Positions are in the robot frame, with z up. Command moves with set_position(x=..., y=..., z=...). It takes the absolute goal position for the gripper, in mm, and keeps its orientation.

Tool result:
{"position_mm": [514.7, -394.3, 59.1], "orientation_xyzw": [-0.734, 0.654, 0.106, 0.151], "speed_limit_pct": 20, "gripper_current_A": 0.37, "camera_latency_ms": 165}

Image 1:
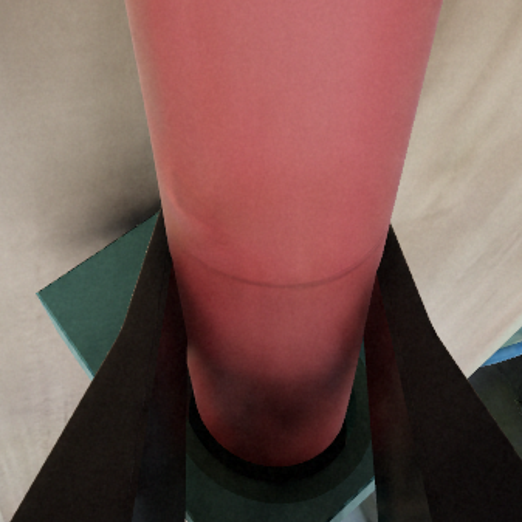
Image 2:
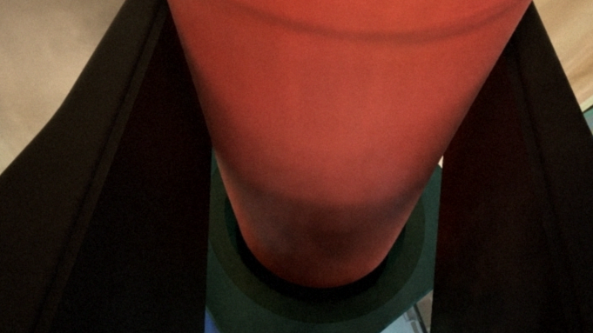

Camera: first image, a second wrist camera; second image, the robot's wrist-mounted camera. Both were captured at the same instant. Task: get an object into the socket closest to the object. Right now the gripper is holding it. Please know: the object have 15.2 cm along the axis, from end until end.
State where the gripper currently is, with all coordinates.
[514.7, -394.3, 59.1]
